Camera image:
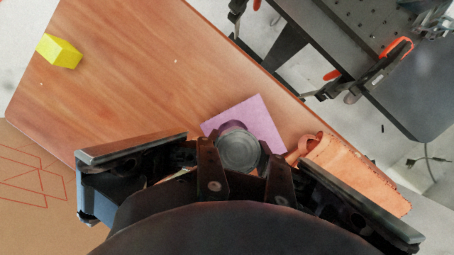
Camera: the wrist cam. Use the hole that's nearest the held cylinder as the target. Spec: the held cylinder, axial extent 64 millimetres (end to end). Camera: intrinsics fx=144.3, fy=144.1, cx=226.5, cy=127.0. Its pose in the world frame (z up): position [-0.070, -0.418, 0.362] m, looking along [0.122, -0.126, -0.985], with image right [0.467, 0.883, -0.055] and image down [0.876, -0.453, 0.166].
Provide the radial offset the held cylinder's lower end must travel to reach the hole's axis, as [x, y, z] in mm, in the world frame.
[-8.0, 1.1, 0.0]
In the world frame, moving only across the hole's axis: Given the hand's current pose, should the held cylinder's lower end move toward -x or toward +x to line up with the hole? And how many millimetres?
8.0 mm -x
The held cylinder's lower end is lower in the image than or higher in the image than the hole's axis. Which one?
lower
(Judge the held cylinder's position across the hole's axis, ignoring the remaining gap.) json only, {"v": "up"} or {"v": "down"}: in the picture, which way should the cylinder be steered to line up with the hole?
{"v": "up"}
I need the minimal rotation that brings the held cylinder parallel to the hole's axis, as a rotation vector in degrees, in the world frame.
[5, 5, 0]
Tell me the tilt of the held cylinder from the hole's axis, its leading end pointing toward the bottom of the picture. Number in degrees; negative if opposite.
+6
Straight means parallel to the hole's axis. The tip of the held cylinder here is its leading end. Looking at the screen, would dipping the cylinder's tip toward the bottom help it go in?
No
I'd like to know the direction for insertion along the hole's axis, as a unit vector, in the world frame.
[0.00, 0.00, -1.00]
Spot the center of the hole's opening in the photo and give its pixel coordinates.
(232, 135)
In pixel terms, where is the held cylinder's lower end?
(234, 141)
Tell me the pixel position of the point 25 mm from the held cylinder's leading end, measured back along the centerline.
(235, 145)
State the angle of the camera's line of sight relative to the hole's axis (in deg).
13
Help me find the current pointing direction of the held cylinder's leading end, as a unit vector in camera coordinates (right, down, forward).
[0.02, -0.06, 1.00]
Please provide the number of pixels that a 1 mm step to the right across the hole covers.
0.7
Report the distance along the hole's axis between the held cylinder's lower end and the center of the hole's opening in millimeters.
Hard to tell when looking along the axis: about 0 to 13 mm. A side view would settle it.
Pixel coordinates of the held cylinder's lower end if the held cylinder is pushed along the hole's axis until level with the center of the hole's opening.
(234, 140)
